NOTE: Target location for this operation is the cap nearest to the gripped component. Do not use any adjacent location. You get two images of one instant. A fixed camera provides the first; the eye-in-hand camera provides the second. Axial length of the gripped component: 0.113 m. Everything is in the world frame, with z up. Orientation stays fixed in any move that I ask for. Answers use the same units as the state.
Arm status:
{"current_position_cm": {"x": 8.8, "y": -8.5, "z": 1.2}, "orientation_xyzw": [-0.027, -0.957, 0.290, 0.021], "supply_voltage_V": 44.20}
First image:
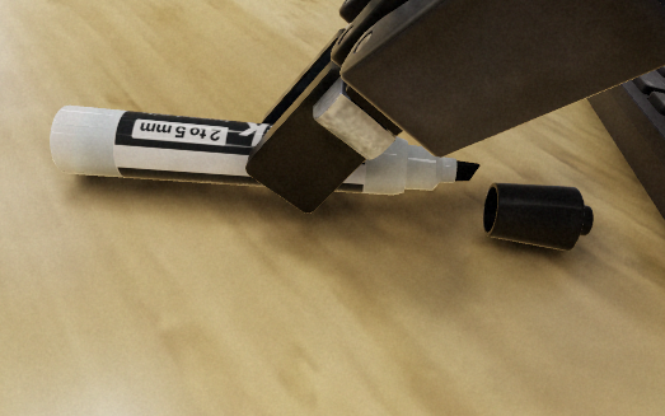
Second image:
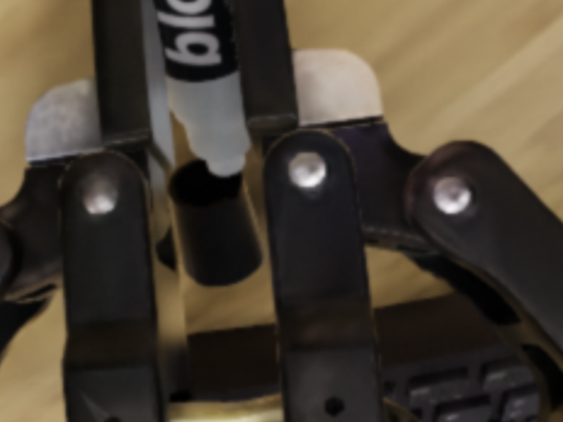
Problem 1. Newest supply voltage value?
44.20 V
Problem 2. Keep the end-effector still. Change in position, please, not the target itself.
{"x": 0.0, "y": 0.0, "z": 0.0}
